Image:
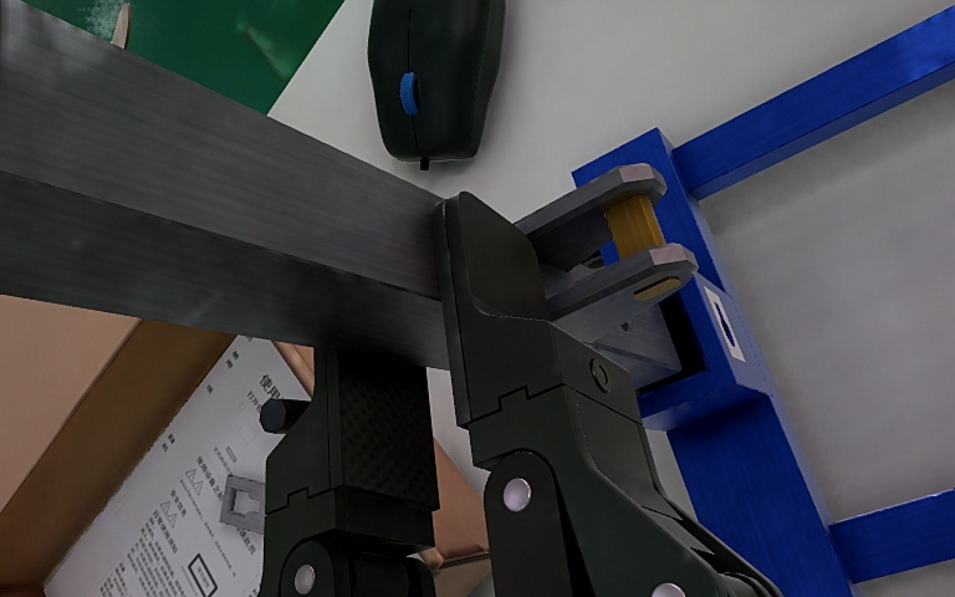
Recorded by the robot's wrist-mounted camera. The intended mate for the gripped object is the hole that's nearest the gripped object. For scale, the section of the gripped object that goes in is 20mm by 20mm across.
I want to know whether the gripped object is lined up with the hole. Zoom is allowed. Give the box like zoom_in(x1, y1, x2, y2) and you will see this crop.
zoom_in(520, 220, 780, 480)
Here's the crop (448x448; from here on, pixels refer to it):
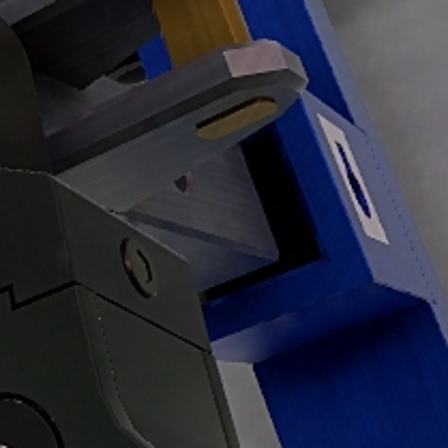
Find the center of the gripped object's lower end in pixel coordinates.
(198, 221)
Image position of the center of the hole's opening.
(231, 218)
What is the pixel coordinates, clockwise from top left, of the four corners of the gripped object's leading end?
(119, 186), (236, 133), (283, 260), (160, 309)
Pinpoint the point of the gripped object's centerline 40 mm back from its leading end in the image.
(72, 182)
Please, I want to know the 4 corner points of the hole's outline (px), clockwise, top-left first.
(145, 180), (272, 125), (325, 259), (191, 310)
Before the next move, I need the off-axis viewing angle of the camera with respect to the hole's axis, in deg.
19°
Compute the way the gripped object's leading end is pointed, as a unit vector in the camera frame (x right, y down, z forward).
[0.55, 0.17, 0.82]
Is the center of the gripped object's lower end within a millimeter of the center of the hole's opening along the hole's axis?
no
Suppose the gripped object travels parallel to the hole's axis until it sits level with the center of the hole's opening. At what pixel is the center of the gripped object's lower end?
(208, 225)
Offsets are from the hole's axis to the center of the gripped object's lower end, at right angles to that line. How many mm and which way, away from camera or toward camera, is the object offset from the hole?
3.0 mm away from the camera.
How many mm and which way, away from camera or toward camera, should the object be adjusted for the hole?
3.0 mm toward the camera.
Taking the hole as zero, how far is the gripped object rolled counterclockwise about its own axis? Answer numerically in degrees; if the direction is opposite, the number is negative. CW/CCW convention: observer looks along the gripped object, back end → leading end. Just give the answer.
0
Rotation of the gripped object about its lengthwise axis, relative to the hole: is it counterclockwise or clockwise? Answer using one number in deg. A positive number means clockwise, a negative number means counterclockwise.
0
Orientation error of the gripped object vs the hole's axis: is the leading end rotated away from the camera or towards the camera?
towards
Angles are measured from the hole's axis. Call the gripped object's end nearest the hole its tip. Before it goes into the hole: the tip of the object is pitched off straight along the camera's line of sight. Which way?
Toward the lens
